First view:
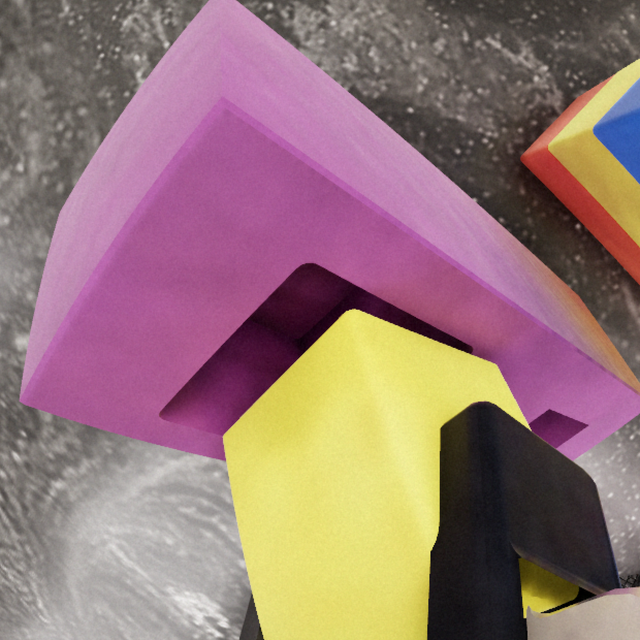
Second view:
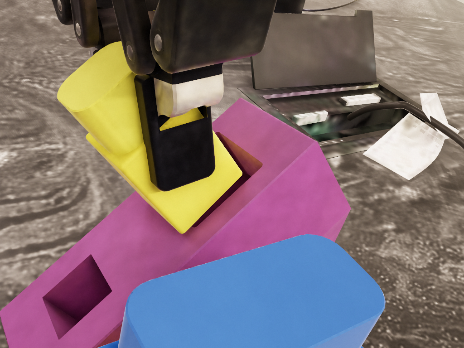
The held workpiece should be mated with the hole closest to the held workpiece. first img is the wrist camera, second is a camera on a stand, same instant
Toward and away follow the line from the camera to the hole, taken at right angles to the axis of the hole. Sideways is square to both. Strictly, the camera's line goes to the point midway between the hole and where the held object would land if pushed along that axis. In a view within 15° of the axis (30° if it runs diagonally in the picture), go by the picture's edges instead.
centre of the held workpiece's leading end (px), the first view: (363, 403)
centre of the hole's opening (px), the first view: (320, 385)
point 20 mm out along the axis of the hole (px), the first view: (358, 513)
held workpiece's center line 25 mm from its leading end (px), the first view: (418, 559)
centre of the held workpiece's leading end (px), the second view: (191, 186)
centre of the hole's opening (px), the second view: (206, 176)
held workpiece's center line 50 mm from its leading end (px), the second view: (113, 92)
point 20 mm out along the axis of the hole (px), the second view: (180, 142)
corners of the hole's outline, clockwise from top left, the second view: (155, 186), (217, 130), (264, 164), (194, 229)
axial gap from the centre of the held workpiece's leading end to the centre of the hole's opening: 1.8 mm
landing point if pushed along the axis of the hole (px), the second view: (194, 189)
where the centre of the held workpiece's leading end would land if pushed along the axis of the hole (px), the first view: (359, 393)
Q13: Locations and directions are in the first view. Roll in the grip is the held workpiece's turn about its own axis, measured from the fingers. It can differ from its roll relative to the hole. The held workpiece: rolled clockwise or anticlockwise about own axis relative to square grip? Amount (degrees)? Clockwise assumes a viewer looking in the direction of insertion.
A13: anticlockwise, 0.4 degrees
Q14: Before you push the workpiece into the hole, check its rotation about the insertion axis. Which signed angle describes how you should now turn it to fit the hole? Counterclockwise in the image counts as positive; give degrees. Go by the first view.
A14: -3.8°
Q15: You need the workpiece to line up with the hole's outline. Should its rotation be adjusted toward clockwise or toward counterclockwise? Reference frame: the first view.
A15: It should be adjusted toward clockwise.
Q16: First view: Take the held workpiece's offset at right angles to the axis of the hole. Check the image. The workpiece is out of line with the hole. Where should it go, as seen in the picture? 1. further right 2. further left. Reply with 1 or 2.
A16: 2
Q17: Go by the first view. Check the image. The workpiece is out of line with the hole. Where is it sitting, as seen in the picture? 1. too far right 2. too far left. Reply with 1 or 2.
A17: 1
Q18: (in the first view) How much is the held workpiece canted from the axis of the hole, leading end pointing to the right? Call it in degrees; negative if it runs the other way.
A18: 0.3
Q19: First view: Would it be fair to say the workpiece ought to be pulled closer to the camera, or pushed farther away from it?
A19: pulled
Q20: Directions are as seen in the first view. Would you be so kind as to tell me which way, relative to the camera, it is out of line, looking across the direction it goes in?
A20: Away from the camera
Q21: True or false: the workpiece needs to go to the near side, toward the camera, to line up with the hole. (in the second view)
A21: False
